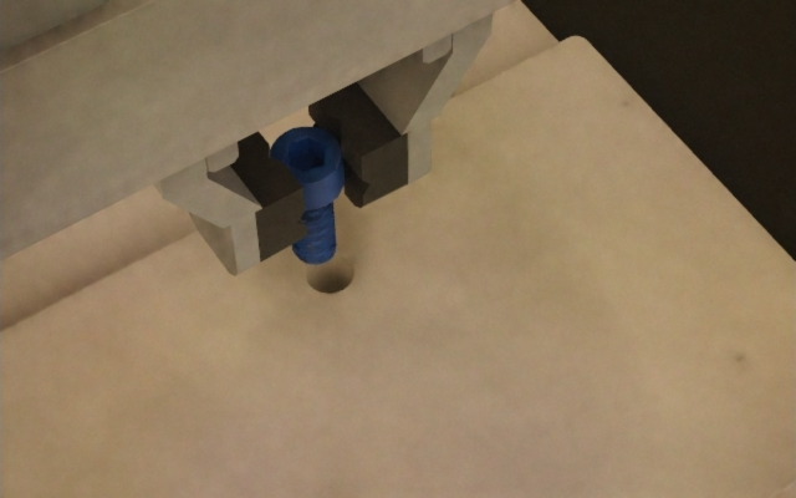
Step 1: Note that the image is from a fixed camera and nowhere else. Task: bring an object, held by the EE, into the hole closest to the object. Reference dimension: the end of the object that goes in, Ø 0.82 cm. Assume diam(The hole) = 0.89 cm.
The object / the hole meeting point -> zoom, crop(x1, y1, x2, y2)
crop(210, 120, 430, 340)
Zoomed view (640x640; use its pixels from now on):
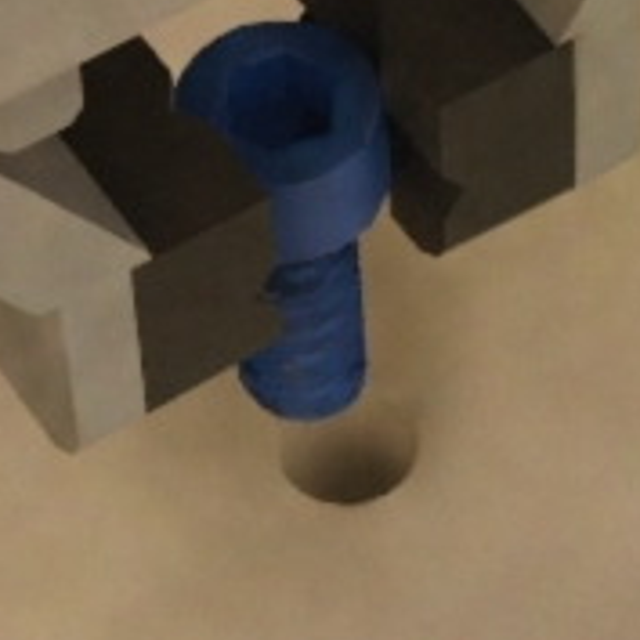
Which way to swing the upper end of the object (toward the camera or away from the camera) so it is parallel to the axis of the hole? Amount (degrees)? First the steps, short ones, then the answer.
Leading end at (302, 370)
20 mm back along its center line: (282, 182)
If it were straight, that would be at (288, 182)
The difference has a component of 0.9 px away from the camera
At about 13.18 px/mm, that's 0.9 / 13.18 = 0.1 mm
Its upper end leans asin(0.1 / 20) = 0° that way
Answer: 0 degrees
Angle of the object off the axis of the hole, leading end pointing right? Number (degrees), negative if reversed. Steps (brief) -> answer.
Leading end at (302, 370)
20 mm back along its center line: (282, 182)
If it were straight, that would be at (288, 182)
The difference has a component of 6.4 px left
At about 16.48 px/mm, that's 6.4 / 16.48 = 0.4 mm
Its upper end leans asin(0.4 / 20) = 1° that way, so its leading end points right
Answer: 1
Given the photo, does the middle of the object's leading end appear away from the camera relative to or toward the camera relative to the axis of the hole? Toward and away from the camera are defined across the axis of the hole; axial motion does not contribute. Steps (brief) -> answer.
Leading end at (302, 370), hole at (346, 443)
Gap along the axis ≈ 10.5 mm
Pushed straight in, it lands at (309, 462)
Its miss has a component of 16.6 px toward the camera
Scale that way ≈ 12.67 px/mm
Offset = 16.6 / 12.67 = 1.3 mm
Answer: Toward
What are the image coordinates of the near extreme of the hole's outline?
(351, 501)
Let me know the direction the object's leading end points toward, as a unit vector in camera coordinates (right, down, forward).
[0.03, 0.57, 0.82]
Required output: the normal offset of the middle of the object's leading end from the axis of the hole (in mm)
2.8
